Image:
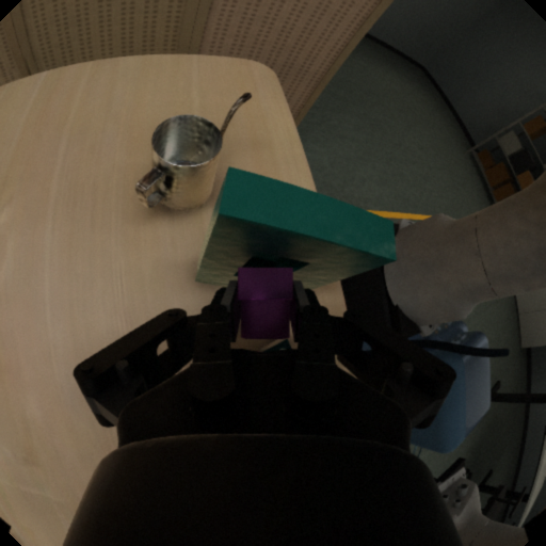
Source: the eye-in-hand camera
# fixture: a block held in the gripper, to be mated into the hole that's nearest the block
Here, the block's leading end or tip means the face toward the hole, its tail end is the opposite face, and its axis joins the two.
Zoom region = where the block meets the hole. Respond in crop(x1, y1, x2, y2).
crop(200, 210, 390, 400)
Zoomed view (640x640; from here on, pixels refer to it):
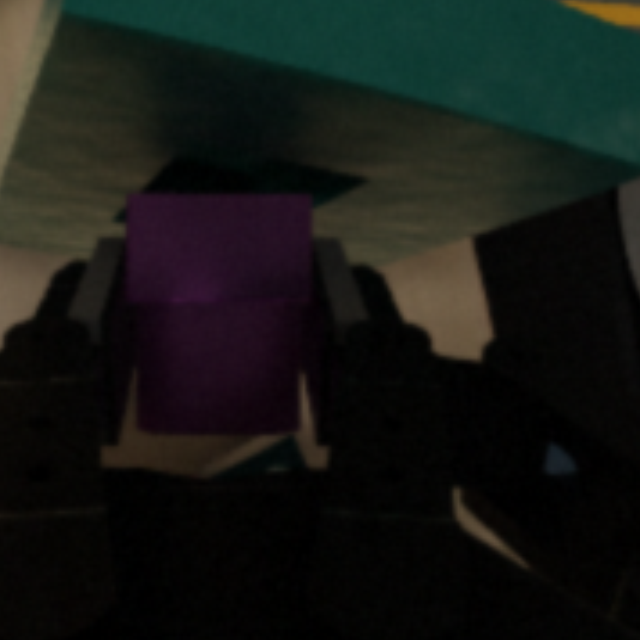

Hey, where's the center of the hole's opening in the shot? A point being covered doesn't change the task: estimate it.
(222, 203)

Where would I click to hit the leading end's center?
(219, 223)

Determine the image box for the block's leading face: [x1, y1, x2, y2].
[125, 193, 312, 245]

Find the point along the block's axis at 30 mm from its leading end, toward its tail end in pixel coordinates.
(219, 375)

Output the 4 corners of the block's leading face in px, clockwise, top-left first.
(125, 193), (312, 193), (284, 245), (155, 244)

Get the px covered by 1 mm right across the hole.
4.7

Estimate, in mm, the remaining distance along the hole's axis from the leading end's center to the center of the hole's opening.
7.7 mm

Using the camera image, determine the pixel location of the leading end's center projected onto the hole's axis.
(219, 238)

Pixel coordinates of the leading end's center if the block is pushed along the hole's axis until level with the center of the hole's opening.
(223, 186)

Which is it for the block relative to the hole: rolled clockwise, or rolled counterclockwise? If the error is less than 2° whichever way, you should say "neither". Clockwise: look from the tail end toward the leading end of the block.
Counterclockwise

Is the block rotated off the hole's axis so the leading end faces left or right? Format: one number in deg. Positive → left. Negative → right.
6

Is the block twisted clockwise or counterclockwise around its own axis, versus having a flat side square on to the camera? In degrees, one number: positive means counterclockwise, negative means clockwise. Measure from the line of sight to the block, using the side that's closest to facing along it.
0

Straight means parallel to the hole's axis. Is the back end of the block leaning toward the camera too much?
No

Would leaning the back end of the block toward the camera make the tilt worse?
No

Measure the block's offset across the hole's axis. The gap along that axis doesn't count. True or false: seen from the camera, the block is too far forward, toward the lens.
True

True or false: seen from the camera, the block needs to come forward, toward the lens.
False

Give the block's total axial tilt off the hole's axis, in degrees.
8°
